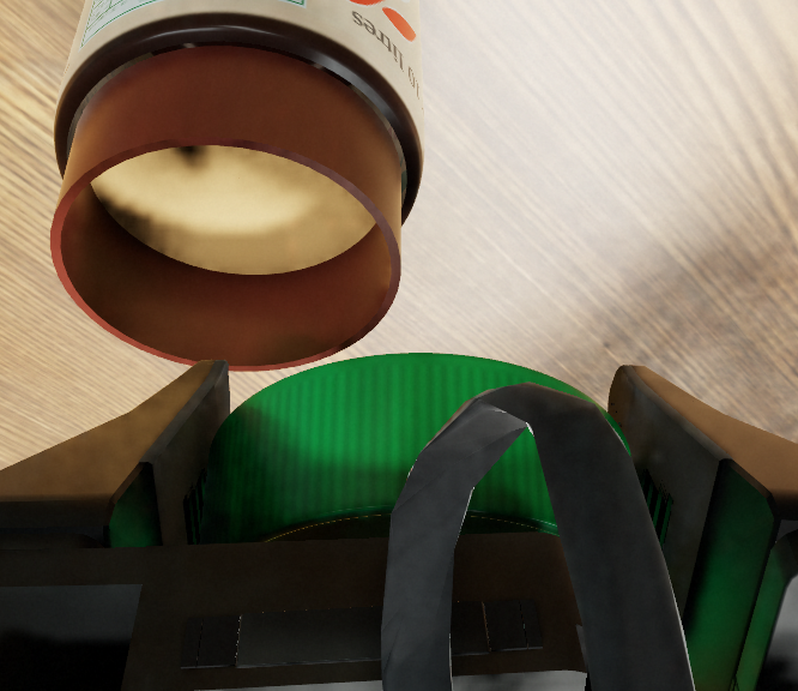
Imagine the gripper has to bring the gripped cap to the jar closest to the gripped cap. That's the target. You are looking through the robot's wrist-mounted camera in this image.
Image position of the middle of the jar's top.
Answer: [227, 268]

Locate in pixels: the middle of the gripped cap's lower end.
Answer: [419, 477]

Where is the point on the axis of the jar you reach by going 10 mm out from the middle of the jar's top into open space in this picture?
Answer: [222, 313]

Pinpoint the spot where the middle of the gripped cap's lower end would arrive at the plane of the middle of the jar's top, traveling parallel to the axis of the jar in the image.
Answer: [417, 317]

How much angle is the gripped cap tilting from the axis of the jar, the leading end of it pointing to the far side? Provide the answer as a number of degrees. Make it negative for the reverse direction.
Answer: -1.0

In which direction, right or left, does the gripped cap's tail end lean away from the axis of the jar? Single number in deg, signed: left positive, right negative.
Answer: 0.2

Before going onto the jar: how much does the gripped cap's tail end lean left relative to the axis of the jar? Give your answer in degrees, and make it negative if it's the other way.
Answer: 0.2

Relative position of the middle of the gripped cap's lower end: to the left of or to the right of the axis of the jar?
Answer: Right

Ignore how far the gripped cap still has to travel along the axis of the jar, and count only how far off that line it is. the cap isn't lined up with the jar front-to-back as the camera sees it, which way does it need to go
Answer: forward, toward the camera

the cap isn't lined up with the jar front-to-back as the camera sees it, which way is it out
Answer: back, away from the camera
